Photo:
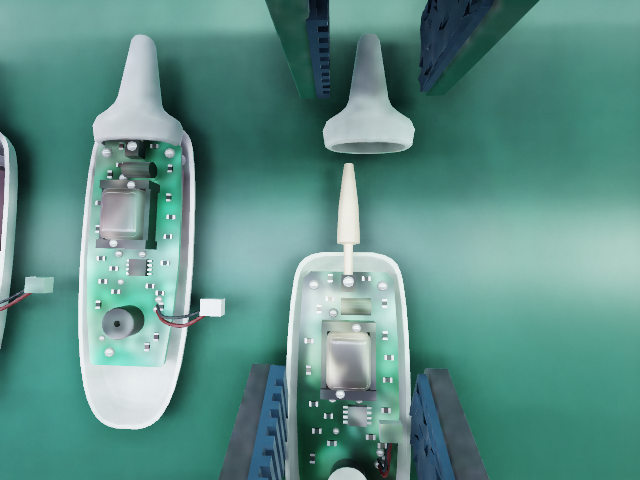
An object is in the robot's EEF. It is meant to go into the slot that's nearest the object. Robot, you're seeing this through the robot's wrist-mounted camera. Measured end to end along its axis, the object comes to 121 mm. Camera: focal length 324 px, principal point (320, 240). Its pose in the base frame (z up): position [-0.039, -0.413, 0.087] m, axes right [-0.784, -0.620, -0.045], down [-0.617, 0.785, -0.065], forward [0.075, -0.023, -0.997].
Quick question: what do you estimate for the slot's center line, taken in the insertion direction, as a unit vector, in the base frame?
[0.61, -0.79, 0.00]

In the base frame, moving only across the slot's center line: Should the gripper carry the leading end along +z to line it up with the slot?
Yes

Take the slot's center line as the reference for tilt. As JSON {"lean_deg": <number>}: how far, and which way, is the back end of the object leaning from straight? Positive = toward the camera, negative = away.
{"lean_deg": 5}

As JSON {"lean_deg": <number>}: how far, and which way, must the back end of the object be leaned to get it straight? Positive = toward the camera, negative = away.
{"lean_deg": -5}

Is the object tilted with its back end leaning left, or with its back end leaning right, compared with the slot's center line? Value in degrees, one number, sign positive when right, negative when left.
0

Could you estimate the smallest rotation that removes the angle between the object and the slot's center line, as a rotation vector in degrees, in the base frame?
[-4, -3, 0]

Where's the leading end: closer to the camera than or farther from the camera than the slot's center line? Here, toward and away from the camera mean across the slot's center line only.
Farther

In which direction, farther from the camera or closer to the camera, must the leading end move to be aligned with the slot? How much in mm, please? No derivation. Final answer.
Closer, 2.5 mm

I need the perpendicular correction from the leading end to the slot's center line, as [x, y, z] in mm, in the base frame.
[-4.5, -3.4, 2.9]
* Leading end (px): (348, 164)
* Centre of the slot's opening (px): (368, 147)
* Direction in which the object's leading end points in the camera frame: [0.02, -0.99, 0.15]
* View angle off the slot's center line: 70 deg
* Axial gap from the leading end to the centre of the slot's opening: 4.4 mm
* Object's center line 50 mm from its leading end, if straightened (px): (347, 328)
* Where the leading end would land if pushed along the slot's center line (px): (348, 150)
